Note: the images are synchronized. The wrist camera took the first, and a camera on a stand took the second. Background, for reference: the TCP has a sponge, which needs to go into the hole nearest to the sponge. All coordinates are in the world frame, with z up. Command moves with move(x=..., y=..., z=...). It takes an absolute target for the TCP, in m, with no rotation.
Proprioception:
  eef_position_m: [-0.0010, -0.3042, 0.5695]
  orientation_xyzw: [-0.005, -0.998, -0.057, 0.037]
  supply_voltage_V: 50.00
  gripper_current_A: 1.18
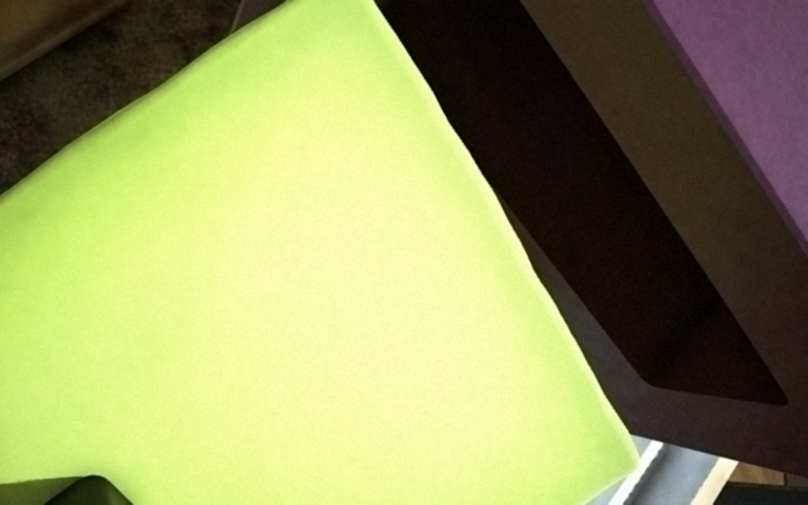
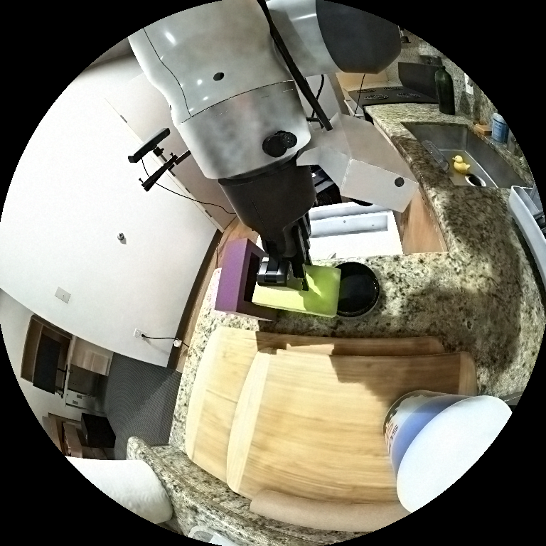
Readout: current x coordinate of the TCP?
-0.0010 m

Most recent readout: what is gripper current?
1.18 A
